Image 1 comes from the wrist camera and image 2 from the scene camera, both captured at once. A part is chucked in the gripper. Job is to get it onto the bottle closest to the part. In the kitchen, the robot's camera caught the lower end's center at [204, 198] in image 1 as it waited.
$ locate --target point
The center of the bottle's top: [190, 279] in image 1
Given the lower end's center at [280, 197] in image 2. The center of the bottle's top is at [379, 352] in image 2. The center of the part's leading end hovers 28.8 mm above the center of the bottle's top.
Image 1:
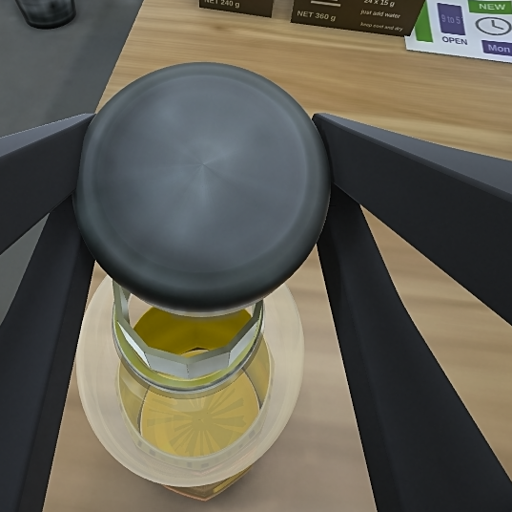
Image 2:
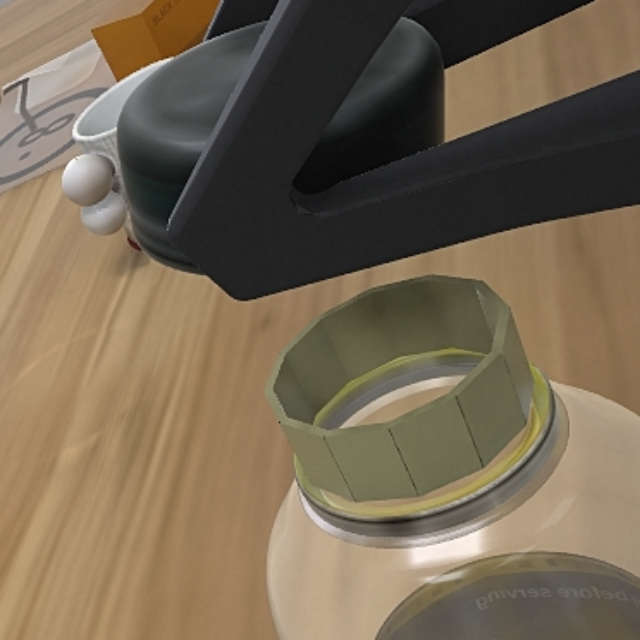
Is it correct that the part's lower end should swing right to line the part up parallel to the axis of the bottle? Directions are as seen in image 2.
yes
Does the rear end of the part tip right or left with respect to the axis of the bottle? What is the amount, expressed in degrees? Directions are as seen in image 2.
right, 16 degrees
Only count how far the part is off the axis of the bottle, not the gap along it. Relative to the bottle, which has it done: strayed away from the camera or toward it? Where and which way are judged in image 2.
away
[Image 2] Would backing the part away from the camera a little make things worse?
Yes
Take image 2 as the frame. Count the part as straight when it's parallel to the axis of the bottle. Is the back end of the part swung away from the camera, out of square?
No
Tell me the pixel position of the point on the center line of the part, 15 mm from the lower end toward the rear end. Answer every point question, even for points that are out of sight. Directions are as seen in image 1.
[203, 171]
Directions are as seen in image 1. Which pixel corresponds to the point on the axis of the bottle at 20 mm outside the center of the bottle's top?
[187, 240]
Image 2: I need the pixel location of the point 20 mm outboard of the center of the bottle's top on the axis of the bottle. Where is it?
[333, 246]
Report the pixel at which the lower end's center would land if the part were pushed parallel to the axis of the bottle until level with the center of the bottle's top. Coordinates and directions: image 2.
[349, 349]
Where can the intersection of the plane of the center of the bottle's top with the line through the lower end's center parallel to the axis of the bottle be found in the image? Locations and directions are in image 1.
[205, 262]
